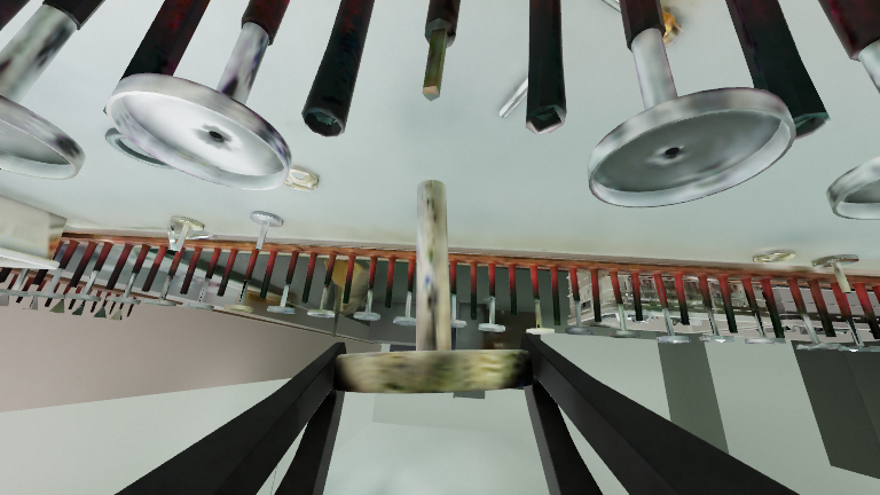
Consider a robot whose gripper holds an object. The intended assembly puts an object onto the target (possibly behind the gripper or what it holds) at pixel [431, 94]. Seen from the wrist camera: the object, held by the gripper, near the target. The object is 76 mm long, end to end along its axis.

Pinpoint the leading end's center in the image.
(431, 187)
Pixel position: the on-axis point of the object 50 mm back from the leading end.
(433, 305)
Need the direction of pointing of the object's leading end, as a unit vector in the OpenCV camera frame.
[-0.02, -0.94, 0.35]
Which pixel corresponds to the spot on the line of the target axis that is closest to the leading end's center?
(422, 179)
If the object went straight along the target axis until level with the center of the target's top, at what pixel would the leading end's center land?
(439, 104)
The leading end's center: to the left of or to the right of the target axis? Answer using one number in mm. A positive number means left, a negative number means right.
-4.2
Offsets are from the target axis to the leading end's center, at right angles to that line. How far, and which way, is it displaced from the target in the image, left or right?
4.2 mm right
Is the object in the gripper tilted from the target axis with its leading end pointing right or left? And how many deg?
Left, 5°
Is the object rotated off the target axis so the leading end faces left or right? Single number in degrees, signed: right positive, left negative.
-5
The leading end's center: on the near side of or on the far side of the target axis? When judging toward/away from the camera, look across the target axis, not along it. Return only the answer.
Far side
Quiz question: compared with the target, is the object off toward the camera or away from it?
Away from it
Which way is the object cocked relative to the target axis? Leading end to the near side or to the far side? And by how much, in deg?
Far side, 1°
